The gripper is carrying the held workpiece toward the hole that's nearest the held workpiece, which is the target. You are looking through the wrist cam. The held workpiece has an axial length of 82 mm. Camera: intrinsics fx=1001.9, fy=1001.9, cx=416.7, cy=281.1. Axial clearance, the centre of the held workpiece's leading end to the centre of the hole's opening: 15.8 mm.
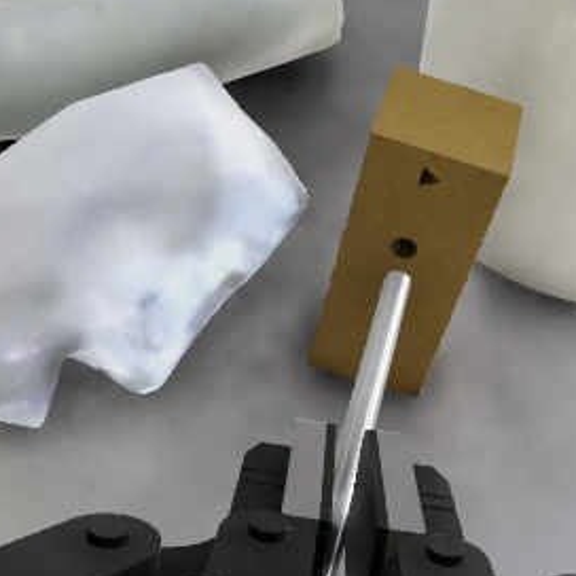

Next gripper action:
Move the held workpiece 0.7 mm left and 4.6 mm to the far side. Then slide it straight in.
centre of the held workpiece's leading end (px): [397, 280]
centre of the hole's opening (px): [403, 248]
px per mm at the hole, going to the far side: 3.2
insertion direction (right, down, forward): [0.17, -0.67, 0.72]
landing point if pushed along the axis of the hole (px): [410, 235]
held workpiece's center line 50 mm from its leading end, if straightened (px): [347, 461]
